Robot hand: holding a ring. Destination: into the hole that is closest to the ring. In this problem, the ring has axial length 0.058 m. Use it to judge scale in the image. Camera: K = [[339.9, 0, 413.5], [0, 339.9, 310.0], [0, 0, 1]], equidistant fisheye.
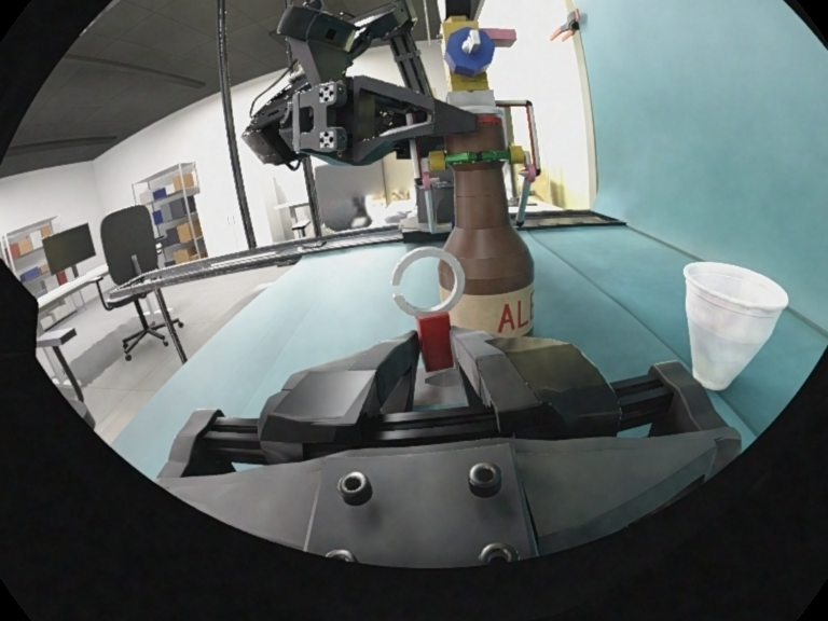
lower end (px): [438, 365]
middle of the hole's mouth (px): [455, 378]
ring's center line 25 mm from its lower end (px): [432, 319]
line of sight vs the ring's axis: 55°
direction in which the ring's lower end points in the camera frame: [0.13, 0.90, 0.42]
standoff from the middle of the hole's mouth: 2.8 mm
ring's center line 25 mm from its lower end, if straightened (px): [432, 318]
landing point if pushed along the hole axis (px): [438, 370]
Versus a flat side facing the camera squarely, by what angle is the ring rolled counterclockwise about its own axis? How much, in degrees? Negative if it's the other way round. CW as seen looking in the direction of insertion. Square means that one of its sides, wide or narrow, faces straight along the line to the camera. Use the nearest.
8
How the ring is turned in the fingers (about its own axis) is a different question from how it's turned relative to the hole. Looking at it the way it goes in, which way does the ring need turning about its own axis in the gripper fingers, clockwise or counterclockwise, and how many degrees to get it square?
9° clockwise
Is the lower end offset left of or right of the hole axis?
left
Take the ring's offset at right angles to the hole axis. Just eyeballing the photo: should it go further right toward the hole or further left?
It should go further right.
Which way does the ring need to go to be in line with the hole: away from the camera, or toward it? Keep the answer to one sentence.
It needs to go toward the camera.
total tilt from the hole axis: 2°
